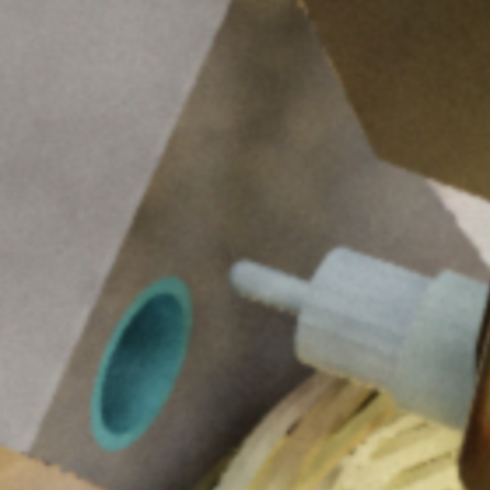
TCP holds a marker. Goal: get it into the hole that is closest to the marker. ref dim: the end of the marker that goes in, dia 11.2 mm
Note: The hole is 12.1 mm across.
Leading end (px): (230, 272)
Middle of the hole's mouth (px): (142, 364)
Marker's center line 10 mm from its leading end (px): (344, 313)
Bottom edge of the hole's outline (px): (114, 435)
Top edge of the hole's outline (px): (171, 294)
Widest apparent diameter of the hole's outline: 152 px
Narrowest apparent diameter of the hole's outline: 63 px
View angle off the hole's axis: 66°
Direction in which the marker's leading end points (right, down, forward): [-0.90, -0.37, 0.25]
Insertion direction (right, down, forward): [-0.86, -0.41, 0.29]
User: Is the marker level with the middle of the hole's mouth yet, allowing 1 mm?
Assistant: No
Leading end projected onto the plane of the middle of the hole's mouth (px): (182, 252)
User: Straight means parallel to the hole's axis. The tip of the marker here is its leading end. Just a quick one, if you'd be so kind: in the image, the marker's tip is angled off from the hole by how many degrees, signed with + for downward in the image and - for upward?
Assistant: +3°
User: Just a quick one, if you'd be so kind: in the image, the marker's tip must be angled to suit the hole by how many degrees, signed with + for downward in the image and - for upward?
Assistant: -3°
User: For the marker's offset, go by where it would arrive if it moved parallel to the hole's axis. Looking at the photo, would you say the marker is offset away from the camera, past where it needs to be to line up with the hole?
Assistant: No
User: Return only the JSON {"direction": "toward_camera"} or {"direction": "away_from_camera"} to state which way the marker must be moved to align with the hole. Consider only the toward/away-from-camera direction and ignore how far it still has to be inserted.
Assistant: {"direction": "away_from_camera"}
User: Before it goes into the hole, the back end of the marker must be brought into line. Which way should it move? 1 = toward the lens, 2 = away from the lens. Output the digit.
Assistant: 1
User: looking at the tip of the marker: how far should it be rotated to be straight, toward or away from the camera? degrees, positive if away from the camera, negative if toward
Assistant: +2°
